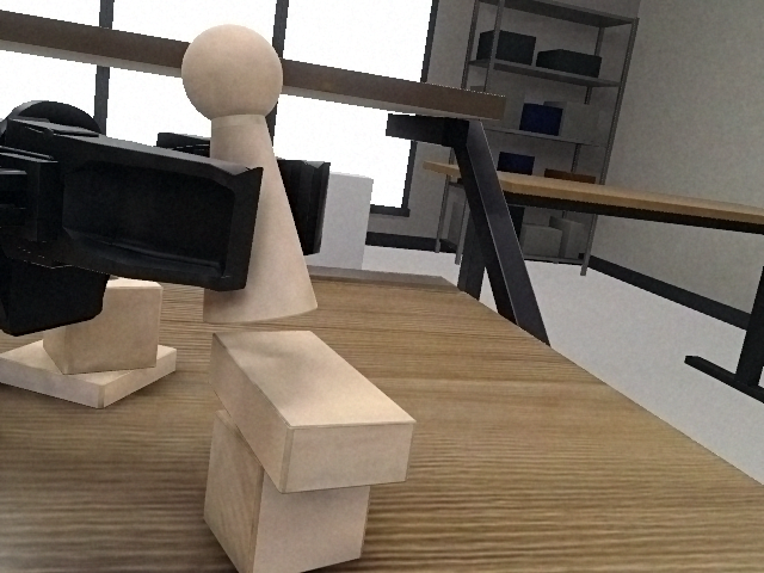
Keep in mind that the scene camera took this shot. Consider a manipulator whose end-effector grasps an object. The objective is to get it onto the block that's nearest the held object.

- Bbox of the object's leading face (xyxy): [203, 305, 317, 325]
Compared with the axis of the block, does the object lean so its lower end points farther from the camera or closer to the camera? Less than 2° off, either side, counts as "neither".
Closer
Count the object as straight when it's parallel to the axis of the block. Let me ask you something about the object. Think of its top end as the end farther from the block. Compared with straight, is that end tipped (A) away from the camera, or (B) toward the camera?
A
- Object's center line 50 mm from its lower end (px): (232, 76)
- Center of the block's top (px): (303, 370)
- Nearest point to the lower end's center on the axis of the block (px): (311, 308)
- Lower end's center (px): (261, 314)
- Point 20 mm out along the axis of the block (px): (313, 288)
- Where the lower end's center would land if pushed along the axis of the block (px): (253, 381)
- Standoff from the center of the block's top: 15.2 mm
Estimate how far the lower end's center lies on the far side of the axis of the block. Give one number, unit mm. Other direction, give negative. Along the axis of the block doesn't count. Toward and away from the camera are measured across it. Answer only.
-10.5
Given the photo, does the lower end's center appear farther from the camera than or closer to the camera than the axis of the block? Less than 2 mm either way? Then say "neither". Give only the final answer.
Closer
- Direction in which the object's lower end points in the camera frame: [0.10, 0.99, 0.11]
